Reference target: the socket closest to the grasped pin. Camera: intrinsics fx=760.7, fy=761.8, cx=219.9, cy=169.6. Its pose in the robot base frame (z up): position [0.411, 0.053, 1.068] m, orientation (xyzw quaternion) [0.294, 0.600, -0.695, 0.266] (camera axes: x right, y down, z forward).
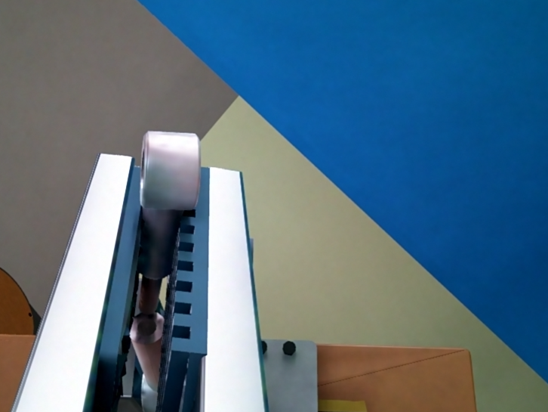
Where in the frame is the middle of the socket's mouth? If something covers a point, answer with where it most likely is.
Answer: (146, 327)
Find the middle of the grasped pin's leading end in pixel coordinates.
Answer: (147, 306)
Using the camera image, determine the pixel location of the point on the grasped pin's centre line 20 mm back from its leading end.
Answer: (157, 243)
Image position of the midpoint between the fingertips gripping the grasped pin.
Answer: (161, 226)
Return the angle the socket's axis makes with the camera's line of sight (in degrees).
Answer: 29.4
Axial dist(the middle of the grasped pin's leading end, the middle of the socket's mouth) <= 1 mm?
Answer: yes
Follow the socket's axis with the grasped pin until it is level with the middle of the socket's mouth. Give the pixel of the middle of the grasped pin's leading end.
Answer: (148, 308)
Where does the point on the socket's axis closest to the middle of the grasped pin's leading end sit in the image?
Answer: (146, 326)
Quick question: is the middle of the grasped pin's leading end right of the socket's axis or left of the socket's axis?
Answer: right
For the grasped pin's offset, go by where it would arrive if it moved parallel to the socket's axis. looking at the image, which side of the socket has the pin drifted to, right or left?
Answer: right
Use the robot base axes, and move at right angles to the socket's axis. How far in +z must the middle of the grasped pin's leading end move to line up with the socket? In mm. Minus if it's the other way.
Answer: -2.2
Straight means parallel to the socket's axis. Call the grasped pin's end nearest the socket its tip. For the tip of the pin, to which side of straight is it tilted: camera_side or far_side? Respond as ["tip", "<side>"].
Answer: ["tip", "far_side"]
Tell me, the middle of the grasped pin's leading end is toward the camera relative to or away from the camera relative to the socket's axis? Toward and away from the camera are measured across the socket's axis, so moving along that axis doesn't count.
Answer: away
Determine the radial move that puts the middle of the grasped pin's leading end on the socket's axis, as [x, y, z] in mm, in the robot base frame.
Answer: [2.2, 1.9, -2.2]
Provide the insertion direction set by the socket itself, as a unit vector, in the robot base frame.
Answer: [0.37, -0.85, -0.39]
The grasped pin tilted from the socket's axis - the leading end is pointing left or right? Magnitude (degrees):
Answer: 10.4° left
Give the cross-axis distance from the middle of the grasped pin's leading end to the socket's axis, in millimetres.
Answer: 3.7
